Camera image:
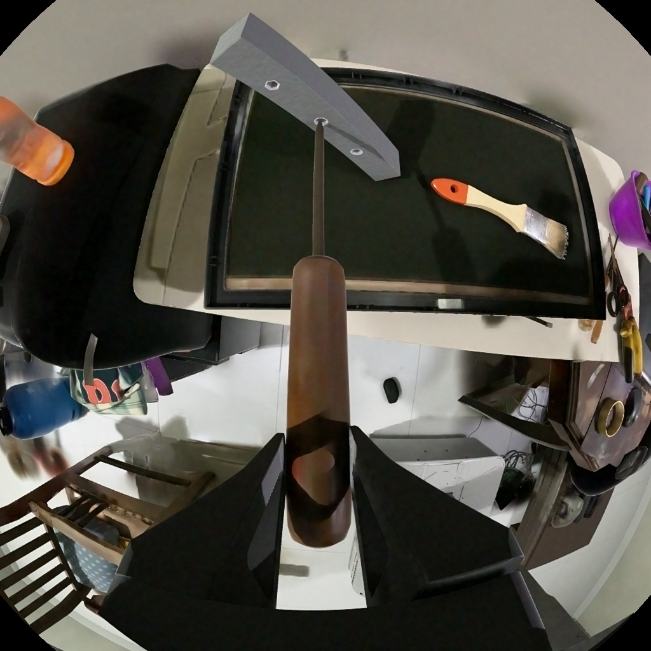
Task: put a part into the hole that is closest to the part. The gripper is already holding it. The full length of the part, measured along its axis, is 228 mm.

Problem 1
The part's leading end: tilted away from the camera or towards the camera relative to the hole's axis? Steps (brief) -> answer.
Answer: If it were straight, the part would be seen about 50° from end-on
It's seen about 35° from end-on
Its tail end leans 50 - 35 = 15° towards the camera, so its leading end points away from the camera
=> Away

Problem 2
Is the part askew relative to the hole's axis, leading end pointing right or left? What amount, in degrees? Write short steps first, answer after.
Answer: Leading end at (319,122)
50 mm back along its center line: (319,173)
If it were straight, that would be at (317,186)
The difference has a component of 1.3 px right
At about 1.78 px/mm, that's 1.3 / 1.78 = 0.7 mm
Its tail end leans asin(0.7 / 50) = 1° that way, so its leading end points left
=> Left, 1°

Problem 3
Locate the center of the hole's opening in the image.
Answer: (321,121)

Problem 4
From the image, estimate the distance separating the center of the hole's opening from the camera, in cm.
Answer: 20.6 cm

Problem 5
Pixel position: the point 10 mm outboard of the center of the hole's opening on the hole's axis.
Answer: (320,132)

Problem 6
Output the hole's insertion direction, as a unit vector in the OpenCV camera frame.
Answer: [0.02, -1.00, 0.00]

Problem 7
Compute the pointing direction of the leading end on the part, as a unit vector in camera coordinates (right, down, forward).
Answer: [0.00, -0.97, 0.26]

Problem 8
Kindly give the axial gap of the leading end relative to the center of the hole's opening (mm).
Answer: 2.0 mm
